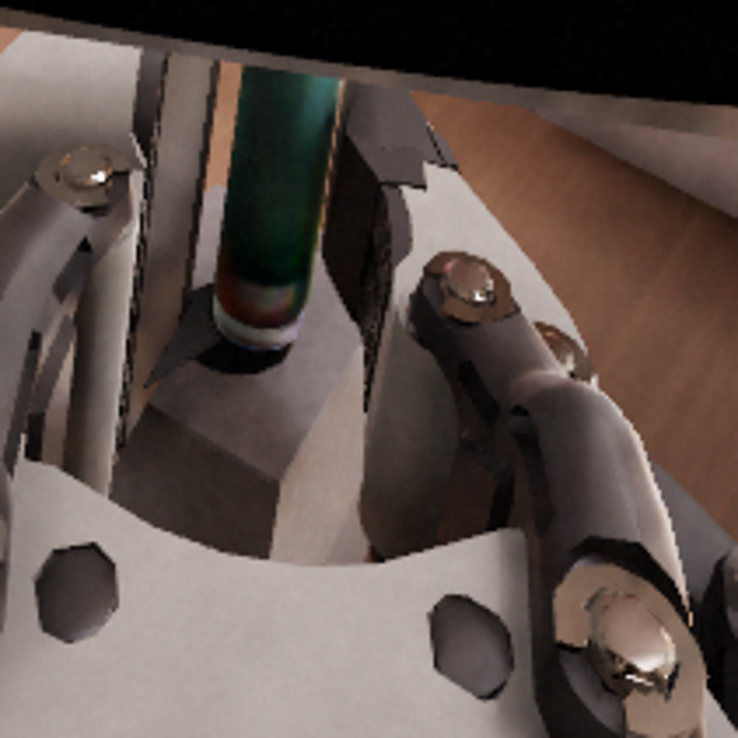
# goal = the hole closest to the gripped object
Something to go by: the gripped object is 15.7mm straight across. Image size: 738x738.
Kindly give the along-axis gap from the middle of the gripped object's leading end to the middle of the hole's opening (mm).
1 mm

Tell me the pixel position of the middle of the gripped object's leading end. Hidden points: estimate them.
(257, 315)

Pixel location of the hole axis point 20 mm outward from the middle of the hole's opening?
(251, 208)

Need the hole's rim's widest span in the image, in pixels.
124 px

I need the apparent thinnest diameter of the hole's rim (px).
91 px

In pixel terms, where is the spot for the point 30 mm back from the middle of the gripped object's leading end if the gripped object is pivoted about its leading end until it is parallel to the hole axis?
(283, 141)

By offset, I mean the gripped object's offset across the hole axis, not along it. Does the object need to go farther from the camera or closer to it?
Closer to the camera, by 2 mm.

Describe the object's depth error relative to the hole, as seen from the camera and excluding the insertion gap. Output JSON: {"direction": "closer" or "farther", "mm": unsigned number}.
{"direction": "farther", "mm": 2}

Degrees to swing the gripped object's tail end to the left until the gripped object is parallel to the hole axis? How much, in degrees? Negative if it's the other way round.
0

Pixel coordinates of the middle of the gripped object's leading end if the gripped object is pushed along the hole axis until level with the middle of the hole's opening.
(256, 319)

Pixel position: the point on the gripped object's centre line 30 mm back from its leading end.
(281, 141)

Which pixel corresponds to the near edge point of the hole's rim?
(226, 374)

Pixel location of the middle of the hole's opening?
(234, 325)

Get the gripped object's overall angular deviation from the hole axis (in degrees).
0°
